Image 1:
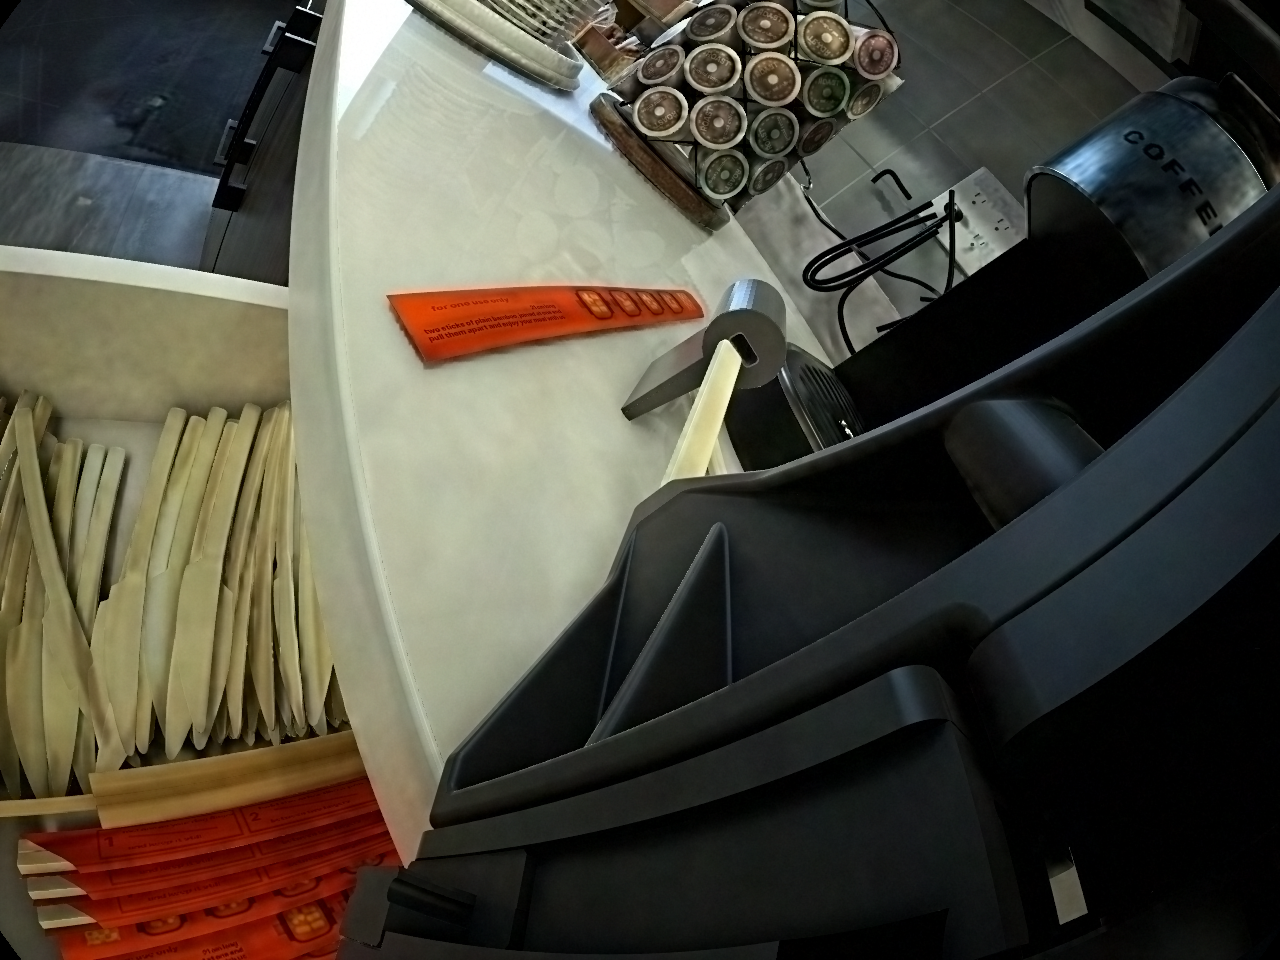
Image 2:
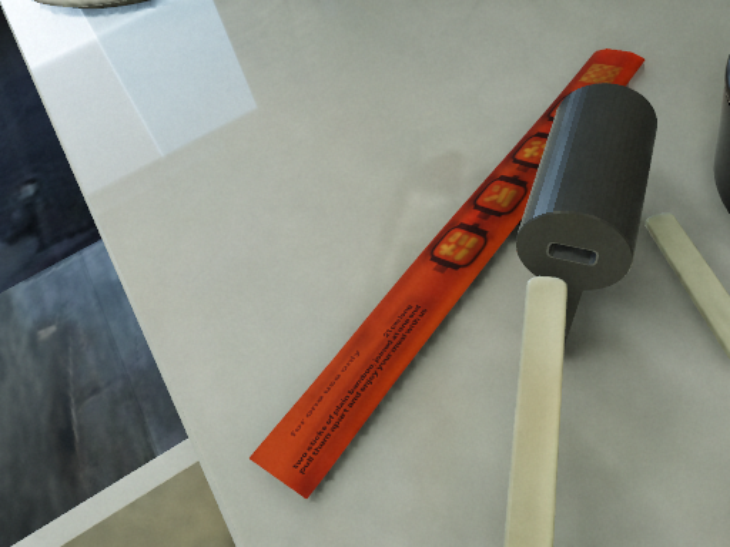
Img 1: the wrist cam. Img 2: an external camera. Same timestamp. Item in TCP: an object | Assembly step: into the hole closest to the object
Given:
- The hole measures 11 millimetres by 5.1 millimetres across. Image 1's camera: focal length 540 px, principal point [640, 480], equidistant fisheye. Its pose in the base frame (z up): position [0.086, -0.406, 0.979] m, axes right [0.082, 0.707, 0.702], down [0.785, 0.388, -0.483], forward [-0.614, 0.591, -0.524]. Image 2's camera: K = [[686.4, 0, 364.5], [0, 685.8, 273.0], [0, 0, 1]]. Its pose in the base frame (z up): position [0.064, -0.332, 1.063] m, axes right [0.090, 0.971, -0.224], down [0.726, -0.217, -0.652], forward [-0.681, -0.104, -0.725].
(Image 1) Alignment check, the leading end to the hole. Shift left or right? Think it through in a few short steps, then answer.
Leading end at [731, 349], hole at [743, 350]
Gap along the axis ≈ 8.0 mm
Pushed straight in, it lands at [733, 341]
Its miss has a component of 12.2 px left
Scale that way ≈ 3.12 px/mm
Offset = 12.2 / 3.12 = 3.9 mm
So: right
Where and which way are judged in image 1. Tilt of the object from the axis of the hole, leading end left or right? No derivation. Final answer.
right
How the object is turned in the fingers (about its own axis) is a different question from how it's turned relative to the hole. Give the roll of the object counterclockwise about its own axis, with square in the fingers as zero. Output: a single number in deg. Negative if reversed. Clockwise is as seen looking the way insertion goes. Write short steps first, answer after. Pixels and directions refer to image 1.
Across its leading end, its midline runs from [723, 338] to [739, 359]
Square in the fingers, that would run from [721, 338] to [740, 359]
So it's rolled about 6° clockwise
So: -6
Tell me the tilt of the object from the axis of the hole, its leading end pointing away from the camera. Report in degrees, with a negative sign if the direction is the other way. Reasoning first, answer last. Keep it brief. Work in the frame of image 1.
If it were straight, the object would be seen about 19° from end-on
It's seen about 34° from end-on
Its back end leans 34 - 19 = 15° away from the camera, so its leading end points towards the camera
So: -15
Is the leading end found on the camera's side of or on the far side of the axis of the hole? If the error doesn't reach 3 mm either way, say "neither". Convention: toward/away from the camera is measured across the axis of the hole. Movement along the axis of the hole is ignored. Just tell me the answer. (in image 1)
neither
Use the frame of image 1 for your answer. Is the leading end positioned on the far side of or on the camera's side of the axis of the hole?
camera's side
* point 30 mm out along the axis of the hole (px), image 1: [736, 384]
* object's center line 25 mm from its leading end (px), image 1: [713, 397]
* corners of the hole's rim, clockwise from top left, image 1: [728, 339], [741, 332], [759, 360], [745, 367]
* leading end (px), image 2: [547, 278]
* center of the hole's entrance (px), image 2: [572, 254]
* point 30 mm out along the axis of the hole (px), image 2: [546, 355]
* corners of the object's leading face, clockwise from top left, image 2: [528, 273], [567, 276], [565, 283], [527, 280]
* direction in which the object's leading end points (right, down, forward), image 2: [0.18, -0.89, 0.42]
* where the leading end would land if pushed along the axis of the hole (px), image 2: [553, 254]
